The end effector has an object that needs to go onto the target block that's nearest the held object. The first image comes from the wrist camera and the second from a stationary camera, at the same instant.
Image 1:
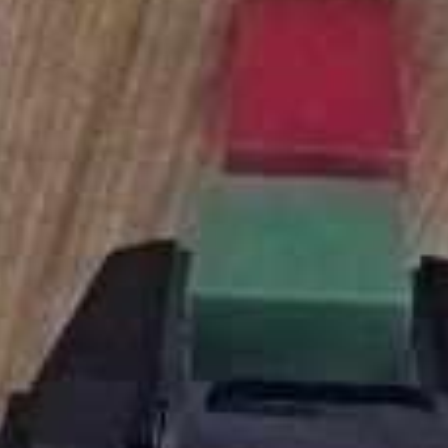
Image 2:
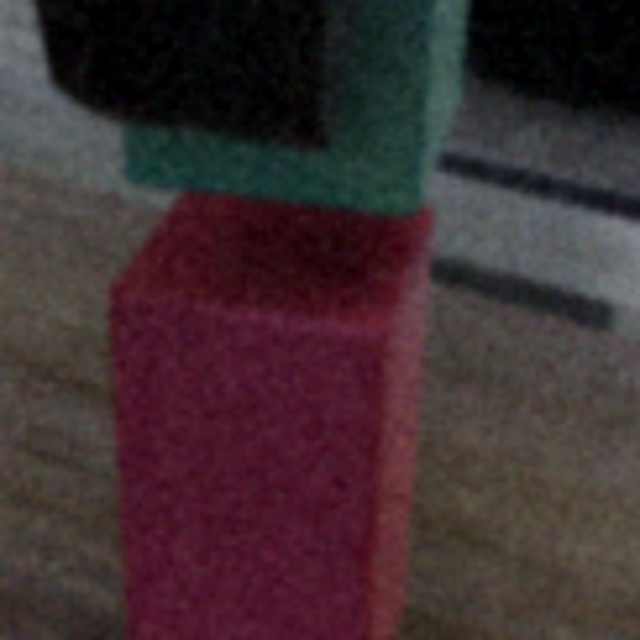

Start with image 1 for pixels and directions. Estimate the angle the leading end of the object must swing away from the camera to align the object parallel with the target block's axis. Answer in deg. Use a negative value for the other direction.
0

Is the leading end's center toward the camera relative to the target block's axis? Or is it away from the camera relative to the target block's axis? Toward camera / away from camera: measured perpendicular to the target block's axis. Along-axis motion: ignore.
toward

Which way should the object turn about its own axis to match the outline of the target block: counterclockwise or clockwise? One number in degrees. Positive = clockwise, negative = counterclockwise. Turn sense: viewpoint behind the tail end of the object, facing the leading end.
1
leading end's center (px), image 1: [298, 256]
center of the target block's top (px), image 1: [311, 226]
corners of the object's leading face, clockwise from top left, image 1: [201, 170], [401, 176], [388, 335], [201, 329]
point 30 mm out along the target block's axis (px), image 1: [308, 343]
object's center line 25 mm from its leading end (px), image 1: [296, 360]
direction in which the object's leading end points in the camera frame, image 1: [0.07, -0.37, 0.92]
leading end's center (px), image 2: [302, 142]
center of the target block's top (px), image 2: [280, 241]
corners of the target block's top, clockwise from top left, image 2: [192, 170], [437, 201], [389, 330], [102, 288]
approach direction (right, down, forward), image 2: [-0.01, 0.87, 0.49]
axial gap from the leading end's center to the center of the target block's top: 10.9 mm
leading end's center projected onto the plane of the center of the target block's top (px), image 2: [300, 235]
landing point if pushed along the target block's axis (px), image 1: [299, 217]

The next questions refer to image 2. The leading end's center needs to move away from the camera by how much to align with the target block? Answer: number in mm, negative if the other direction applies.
-1.5

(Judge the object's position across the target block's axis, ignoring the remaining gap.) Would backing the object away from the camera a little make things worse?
Yes
